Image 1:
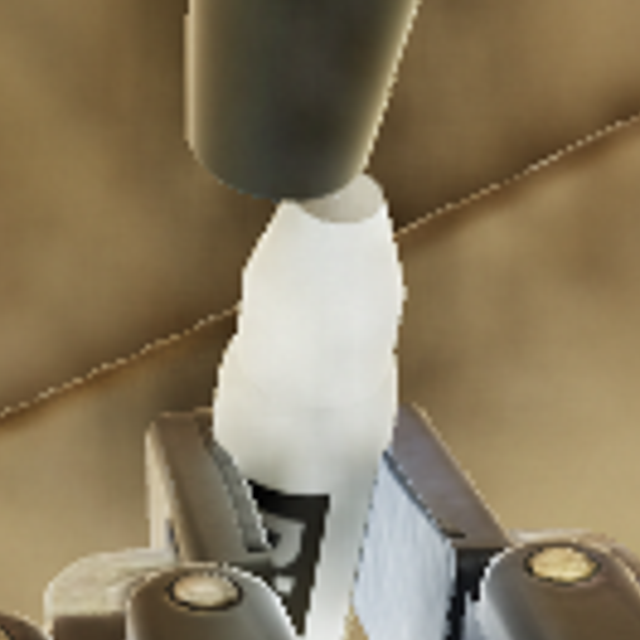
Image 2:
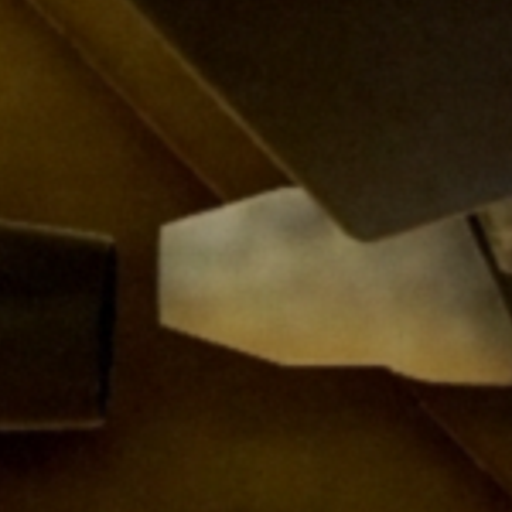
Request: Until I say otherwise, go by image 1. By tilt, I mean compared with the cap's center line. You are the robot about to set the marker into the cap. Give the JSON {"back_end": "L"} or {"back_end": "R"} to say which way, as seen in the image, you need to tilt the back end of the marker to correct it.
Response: {"back_end": "L"}
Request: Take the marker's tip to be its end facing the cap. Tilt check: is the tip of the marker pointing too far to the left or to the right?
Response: left
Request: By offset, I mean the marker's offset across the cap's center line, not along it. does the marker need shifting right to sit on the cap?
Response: no
